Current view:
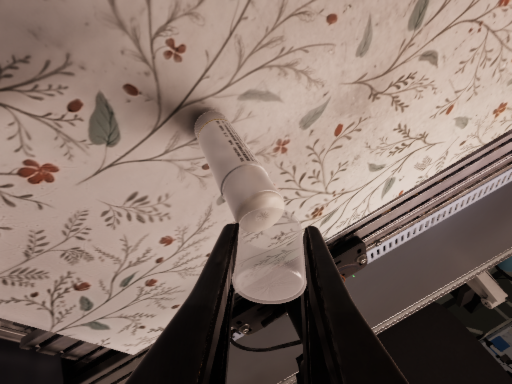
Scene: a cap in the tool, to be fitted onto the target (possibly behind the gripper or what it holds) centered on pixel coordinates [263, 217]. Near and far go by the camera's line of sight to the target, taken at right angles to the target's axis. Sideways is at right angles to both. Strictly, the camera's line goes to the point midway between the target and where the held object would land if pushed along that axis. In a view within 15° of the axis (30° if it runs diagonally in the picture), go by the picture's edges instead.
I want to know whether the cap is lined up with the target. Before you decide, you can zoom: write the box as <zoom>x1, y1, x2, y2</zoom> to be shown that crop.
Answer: <zoom>220, 160, 350, 290</zoom>
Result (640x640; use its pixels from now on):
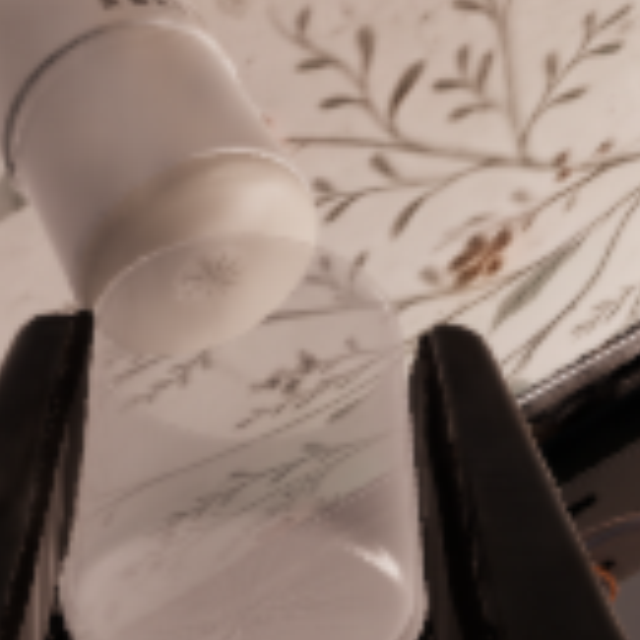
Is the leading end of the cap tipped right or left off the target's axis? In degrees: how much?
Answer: right, 22 degrees
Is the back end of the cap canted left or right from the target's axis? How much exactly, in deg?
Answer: left, 22 degrees
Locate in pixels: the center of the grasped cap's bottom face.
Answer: [244, 345]
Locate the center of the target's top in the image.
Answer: [213, 280]
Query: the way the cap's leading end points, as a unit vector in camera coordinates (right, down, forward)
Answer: [0.05, -0.64, 0.77]
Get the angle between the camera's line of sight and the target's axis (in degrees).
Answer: 50 degrees
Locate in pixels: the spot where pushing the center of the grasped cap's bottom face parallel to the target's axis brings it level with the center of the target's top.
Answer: [209, 283]
